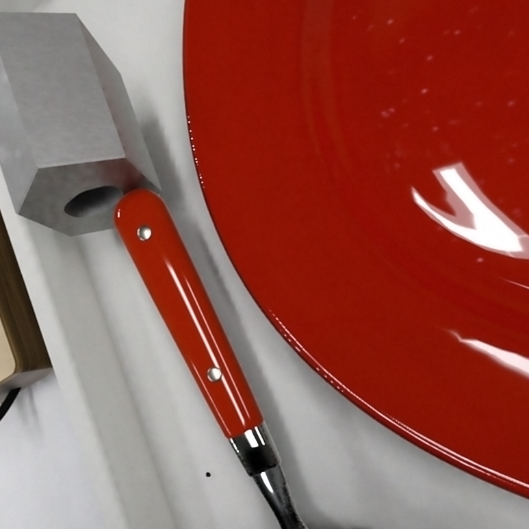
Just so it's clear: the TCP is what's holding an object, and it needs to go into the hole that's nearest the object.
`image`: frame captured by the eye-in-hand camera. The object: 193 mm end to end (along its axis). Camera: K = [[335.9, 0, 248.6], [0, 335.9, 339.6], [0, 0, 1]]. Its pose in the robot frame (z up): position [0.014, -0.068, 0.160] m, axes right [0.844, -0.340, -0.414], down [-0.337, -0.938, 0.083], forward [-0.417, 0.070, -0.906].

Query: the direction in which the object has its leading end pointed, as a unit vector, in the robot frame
[-0.09, 0.99, 0.06]
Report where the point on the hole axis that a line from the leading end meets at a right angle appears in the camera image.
[94, 203]
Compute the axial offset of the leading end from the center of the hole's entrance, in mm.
0.4
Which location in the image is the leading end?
[130, 194]
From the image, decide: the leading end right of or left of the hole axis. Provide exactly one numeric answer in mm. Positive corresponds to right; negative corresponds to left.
11.9
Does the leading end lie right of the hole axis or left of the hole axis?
right
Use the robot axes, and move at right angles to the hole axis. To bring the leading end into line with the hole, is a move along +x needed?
no
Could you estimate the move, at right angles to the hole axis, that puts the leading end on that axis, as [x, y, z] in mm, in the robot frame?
[-10.0, 0.0, 6.6]
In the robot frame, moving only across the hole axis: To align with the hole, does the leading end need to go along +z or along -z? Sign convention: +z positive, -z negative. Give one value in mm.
6.6
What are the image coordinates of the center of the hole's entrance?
[94, 202]
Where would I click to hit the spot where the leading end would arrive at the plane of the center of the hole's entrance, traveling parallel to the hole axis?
[129, 193]
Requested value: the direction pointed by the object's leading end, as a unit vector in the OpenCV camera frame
[-0.44, -0.90, 0.05]
